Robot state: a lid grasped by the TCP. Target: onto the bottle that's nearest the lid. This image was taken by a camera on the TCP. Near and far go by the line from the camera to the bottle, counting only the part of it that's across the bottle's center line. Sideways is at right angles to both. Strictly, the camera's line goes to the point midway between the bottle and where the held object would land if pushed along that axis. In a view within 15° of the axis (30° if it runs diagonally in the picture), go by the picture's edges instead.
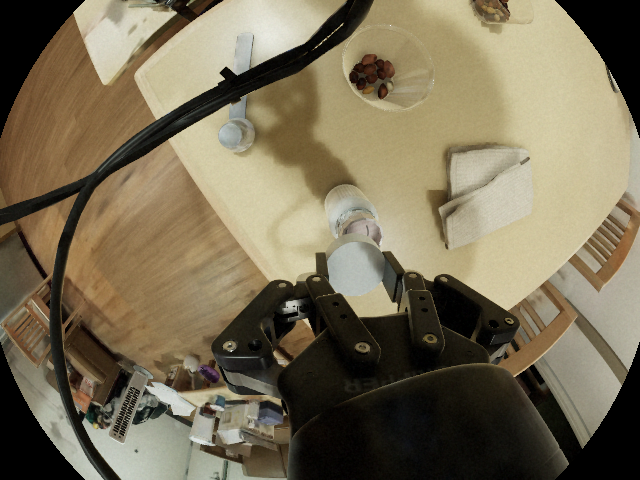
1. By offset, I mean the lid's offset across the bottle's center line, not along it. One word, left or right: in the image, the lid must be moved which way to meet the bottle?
right

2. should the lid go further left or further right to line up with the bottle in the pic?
further right

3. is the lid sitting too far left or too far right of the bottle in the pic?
too far left

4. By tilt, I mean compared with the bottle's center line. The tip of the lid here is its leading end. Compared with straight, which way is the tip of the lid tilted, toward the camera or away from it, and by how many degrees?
Away from the camera, 7°

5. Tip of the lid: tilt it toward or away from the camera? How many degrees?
Toward, 7°
